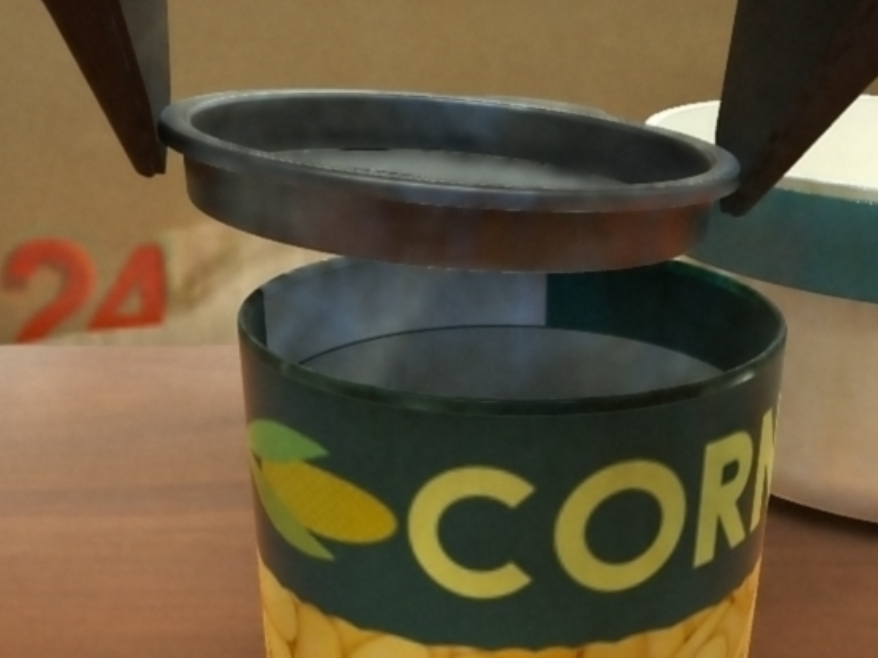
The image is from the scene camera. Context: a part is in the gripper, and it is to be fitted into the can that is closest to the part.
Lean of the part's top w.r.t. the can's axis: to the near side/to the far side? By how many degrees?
far side, 1°

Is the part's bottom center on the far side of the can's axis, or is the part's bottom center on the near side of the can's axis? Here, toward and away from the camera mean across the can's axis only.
far side

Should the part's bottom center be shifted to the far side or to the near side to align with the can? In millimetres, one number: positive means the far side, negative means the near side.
-5.2
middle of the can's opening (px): (513, 306)
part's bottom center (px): (452, 206)
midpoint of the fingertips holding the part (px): (449, 154)
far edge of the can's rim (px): (509, 242)
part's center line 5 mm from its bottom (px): (455, 162)
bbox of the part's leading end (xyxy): [187, 158, 706, 274]
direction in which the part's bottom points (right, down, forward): [-0.09, 0.90, 0.43]
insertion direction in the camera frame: [-0.02, 0.90, 0.44]
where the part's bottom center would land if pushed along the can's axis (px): (453, 293)
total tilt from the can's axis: 4°
